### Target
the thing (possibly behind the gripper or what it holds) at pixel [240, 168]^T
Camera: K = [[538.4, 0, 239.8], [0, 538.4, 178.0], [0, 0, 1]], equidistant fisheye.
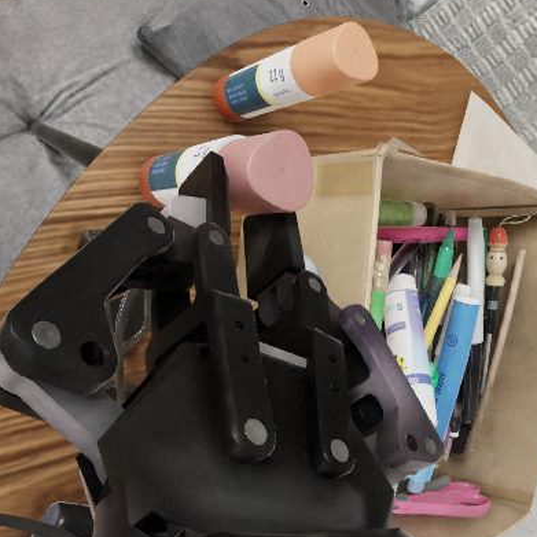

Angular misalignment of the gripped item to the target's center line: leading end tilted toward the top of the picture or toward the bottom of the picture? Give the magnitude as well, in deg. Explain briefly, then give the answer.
Leading end at (244, 176)
20 mm back along its center line: (276, 172)
If it were straight, that would be at (276, 172)
The difference has a component of 0.4 px toward the top of the picture
At about 3.04 px/mm, that's 0.4 / 3.04 = 0.1 mm
Its back end leans asin(0.1 / 20) = 0° that way
=> 0°

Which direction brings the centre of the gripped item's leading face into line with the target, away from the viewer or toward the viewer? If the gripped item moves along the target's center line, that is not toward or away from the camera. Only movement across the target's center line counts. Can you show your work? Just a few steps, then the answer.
Leading end at (244, 176), target at (240, 168)
Gap along the axis ≈ 18.9 mm
Pushed straight on, it lands at (218, 180)
Its miss has a component of 22.9 px toward the viewer
Scale that way ≈ 2.17 px/mm
Offset = 22.9 / 2.17 = 10.6 mm
=> away

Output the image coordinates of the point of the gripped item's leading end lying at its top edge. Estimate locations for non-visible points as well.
(238, 138)

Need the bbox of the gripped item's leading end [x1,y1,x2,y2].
[210, 138, 275, 215]

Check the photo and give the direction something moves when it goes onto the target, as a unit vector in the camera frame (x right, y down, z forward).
[-0.53, 0.07, 0.85]

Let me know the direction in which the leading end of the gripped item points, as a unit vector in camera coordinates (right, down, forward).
[-0.52, 0.08, 0.85]
